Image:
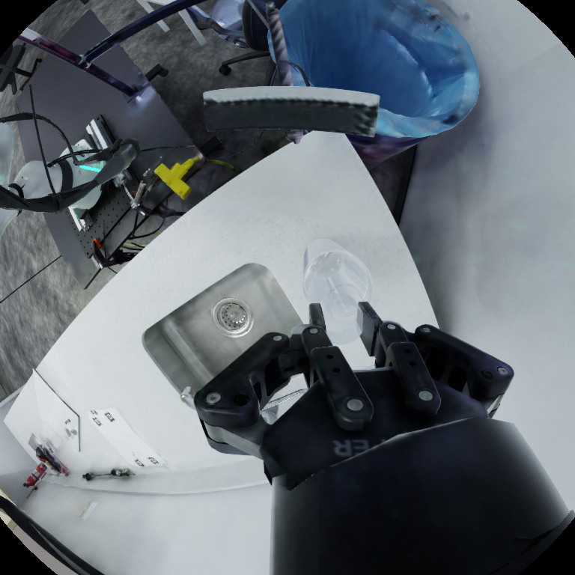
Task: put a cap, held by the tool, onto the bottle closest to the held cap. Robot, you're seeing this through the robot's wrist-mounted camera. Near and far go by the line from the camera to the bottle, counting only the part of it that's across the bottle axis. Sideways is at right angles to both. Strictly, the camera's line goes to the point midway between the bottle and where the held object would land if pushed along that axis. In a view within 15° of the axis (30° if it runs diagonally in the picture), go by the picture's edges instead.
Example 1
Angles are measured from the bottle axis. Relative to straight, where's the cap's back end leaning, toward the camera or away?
It's leaning away from the camera.
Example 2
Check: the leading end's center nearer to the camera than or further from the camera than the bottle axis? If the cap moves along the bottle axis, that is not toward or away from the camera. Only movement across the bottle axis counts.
Nearer
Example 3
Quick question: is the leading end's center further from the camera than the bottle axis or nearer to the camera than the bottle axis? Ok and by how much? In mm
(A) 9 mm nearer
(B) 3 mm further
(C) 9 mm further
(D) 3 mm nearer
A
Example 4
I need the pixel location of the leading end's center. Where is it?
[338, 313]
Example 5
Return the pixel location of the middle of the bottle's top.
[345, 302]
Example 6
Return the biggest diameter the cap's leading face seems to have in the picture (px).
43 px
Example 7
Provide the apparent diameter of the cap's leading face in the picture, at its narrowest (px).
38 px
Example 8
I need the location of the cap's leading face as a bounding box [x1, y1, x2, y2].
[316, 293, 358, 331]
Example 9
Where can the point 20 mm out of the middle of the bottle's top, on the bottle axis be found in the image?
[349, 311]
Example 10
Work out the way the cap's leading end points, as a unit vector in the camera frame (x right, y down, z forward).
[0.02, -0.35, 0.94]
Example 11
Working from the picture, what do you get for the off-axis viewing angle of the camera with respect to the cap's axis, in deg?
28.1°
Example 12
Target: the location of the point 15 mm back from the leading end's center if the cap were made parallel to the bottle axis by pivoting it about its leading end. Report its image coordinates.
[340, 321]
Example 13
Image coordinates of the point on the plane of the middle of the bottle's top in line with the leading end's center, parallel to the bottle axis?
[332, 297]
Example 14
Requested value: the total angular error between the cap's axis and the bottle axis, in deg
6.4°
